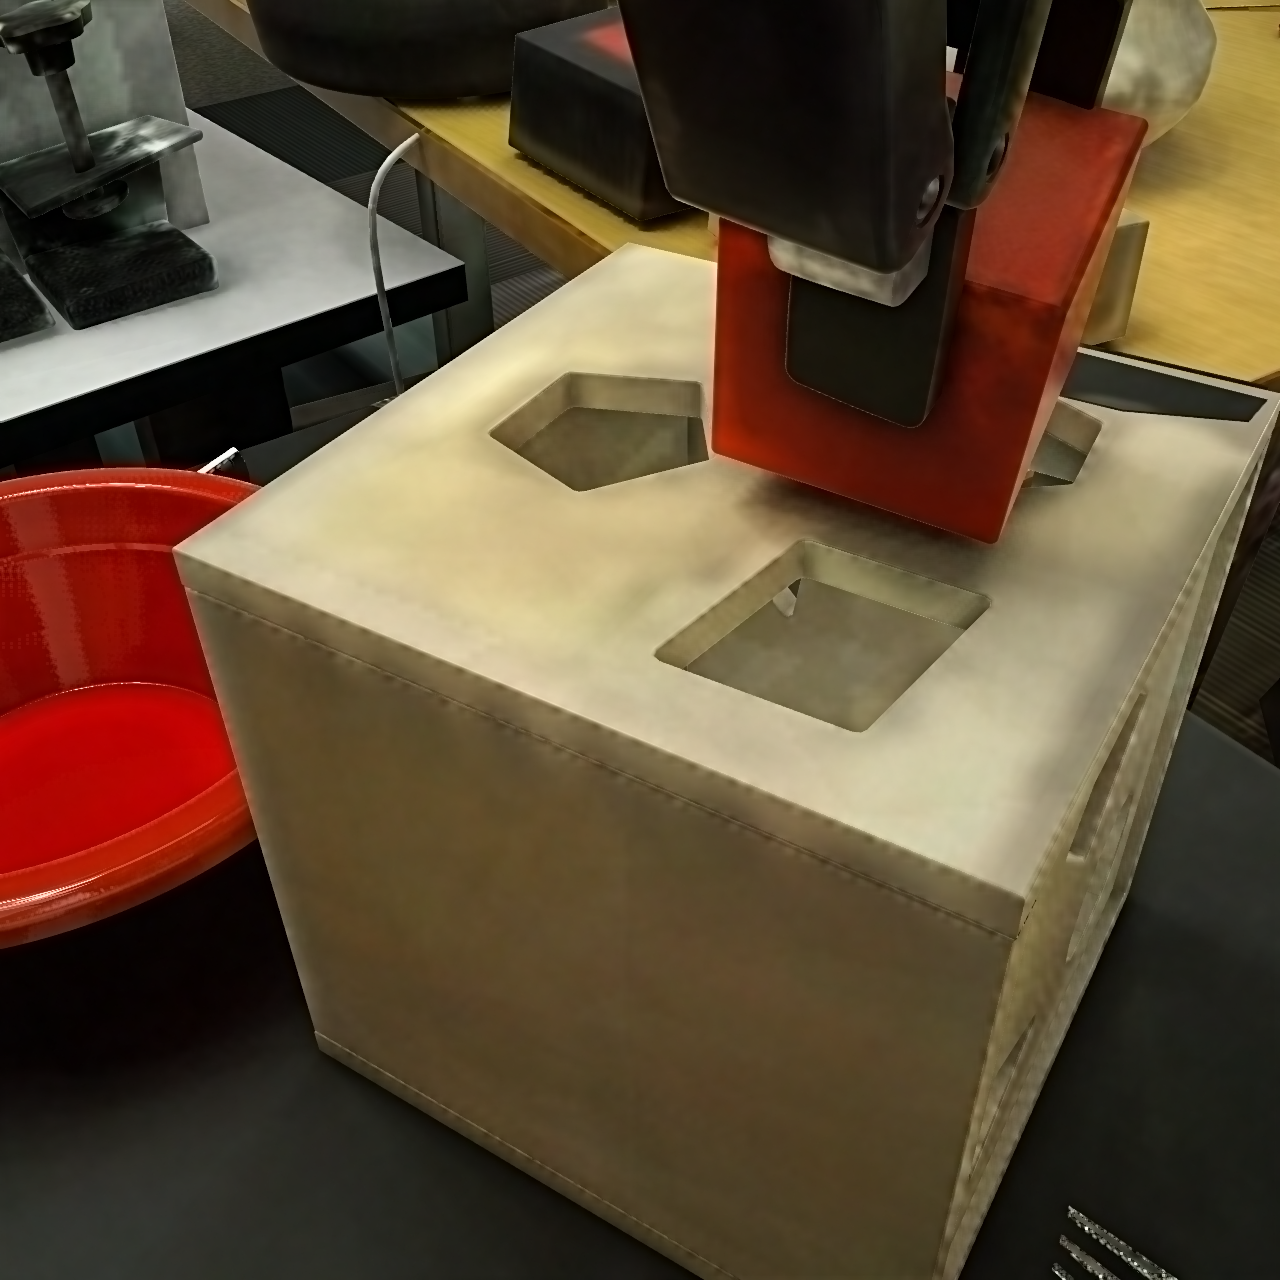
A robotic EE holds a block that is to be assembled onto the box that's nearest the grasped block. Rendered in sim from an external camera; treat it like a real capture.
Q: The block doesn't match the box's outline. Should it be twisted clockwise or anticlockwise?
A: clockwise
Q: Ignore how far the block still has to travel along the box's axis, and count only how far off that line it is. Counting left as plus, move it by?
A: 21.2 mm
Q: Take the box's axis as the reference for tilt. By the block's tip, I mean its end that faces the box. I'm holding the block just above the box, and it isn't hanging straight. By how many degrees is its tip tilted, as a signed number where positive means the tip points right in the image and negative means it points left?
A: -2°
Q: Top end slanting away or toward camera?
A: toward
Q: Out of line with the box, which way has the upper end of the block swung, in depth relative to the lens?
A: Toward the lens
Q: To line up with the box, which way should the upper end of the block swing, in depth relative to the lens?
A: Away from the lens
